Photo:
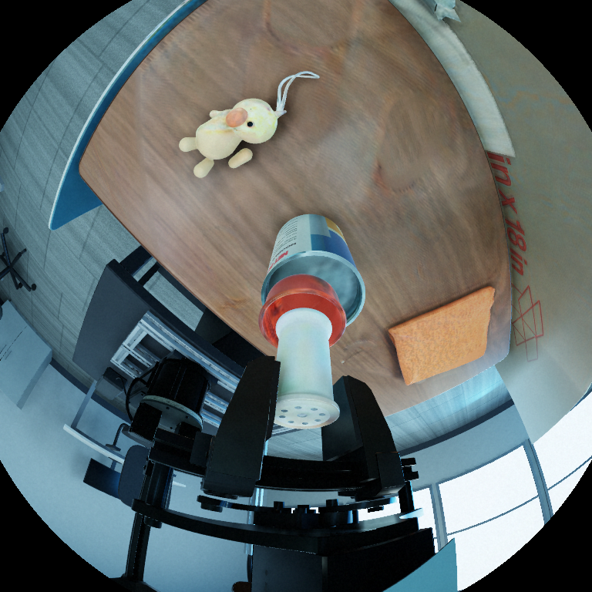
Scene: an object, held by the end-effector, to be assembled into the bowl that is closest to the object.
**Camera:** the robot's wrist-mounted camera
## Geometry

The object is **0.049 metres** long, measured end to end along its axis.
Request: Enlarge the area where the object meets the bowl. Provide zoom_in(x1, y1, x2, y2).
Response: zoom_in(190, 230, 420, 460)
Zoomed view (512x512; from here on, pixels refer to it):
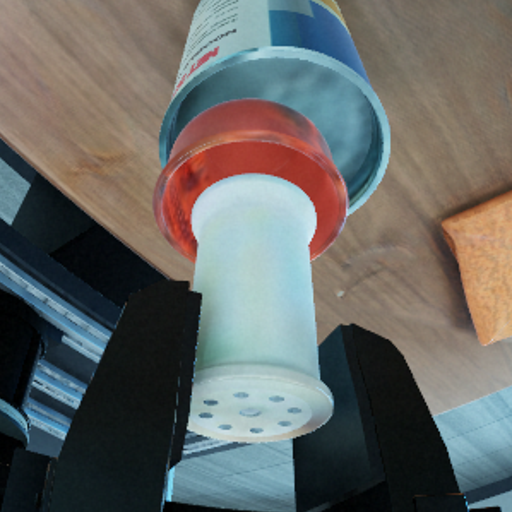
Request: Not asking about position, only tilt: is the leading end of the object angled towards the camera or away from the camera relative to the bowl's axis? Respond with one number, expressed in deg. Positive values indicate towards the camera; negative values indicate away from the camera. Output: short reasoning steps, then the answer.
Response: If it were straight, the object would be seen about 44° from end-on
It's seen about 45° from end-on
Its back end leans 45 - 44 = 1° away from the camera, so its leading end points towards the camera
Answer: 1
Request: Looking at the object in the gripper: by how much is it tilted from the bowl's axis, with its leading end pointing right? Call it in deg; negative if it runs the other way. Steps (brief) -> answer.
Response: Leading end at [253, 220]
30 mm back along its center line: [251, 327]
If it were straight, that would be at [253, 326]
The difference has a component of 1.4 px left
At about 5.13 px/mm, that's 1.4 / 5.13 = 0.3 mm
Its back end leans asin(0.3 / 30) = 1° that way, so its leading end points right
Answer: 1
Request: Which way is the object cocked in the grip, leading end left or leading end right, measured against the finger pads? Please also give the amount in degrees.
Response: Right, 1 degree
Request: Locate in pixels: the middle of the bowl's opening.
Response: [250, 215]
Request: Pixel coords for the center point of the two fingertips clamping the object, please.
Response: [250, 332]
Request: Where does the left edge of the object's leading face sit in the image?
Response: [191, 219]
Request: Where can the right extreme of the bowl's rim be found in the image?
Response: [339, 214]
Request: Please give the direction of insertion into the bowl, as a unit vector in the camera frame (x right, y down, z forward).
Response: [0.03, -0.58, 0.81]
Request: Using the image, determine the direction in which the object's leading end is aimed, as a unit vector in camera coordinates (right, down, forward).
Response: [0.04, -0.60, 0.80]
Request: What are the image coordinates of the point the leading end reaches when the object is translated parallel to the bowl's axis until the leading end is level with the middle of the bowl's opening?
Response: [253, 215]
